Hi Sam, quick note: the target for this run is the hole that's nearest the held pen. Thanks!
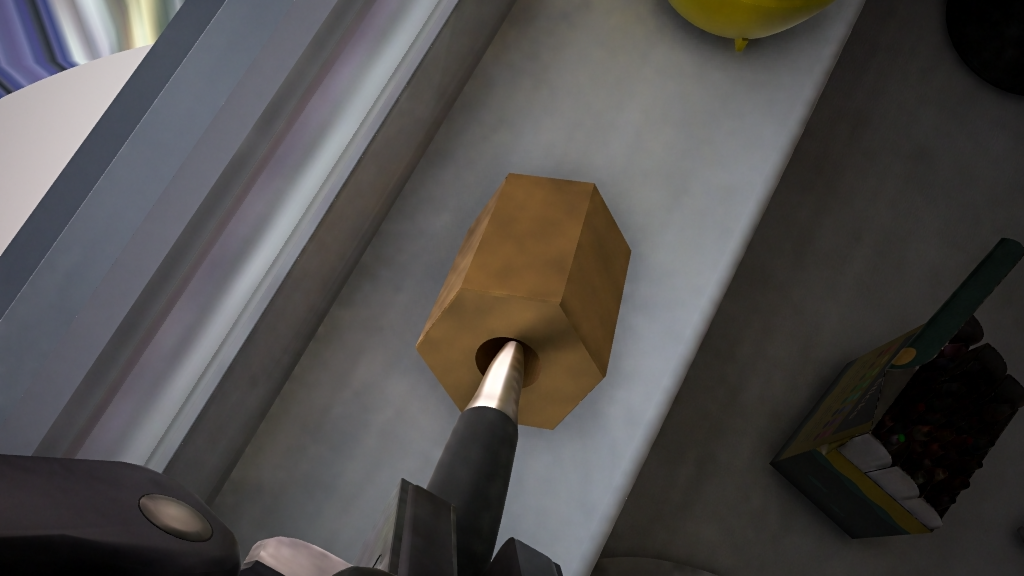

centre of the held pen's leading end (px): (513, 348)
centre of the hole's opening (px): (508, 363)
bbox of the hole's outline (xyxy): [475, 337, 541, 388]
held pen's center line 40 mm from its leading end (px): (463, 503)
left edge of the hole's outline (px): (475, 352)
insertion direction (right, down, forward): [0.21, -0.59, 0.78]
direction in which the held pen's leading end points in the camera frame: [0.18, -0.50, 0.85]
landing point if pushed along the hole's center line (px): (515, 344)
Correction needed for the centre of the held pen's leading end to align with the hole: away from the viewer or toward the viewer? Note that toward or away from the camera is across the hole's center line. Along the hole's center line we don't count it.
away
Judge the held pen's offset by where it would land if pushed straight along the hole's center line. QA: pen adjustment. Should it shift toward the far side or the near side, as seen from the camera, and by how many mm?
Far side, 4.9 mm
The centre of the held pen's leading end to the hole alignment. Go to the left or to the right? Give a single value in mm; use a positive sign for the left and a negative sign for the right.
0.1
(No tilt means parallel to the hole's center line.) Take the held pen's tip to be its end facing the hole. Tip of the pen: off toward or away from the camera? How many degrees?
Away, 7°
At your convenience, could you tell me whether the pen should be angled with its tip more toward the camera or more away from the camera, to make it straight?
Toward
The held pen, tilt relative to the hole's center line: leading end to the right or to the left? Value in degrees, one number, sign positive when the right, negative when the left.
0
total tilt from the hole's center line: 7°
